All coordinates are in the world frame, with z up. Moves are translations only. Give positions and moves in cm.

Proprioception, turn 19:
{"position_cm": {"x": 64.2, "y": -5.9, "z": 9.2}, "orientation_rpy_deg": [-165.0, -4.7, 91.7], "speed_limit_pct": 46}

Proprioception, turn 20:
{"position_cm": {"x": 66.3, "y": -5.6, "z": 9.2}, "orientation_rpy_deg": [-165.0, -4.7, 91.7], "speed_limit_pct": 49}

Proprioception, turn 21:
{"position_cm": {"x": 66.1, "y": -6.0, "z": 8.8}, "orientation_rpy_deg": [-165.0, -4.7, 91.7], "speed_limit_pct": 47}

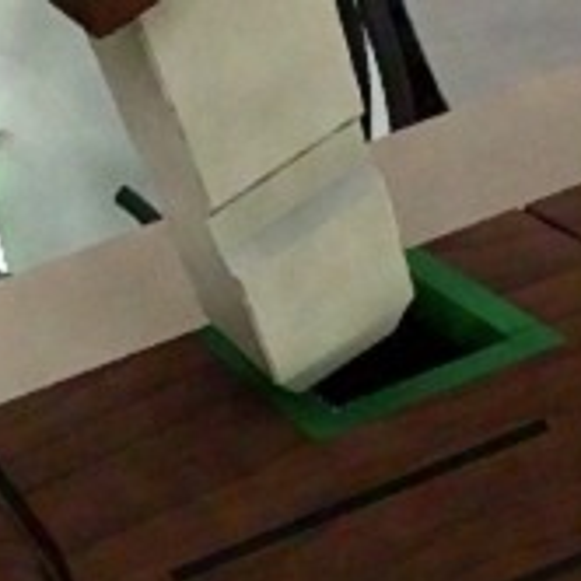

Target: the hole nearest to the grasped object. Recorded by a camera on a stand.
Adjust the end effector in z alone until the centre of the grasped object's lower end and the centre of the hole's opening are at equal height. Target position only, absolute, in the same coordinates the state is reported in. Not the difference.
{"x": 66.1, "y": -6.0, "z": 8.6}
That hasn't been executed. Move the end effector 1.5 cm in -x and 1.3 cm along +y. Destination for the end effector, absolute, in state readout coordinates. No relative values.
{"x": 64.6, "y": -4.7, "z": 8.8}
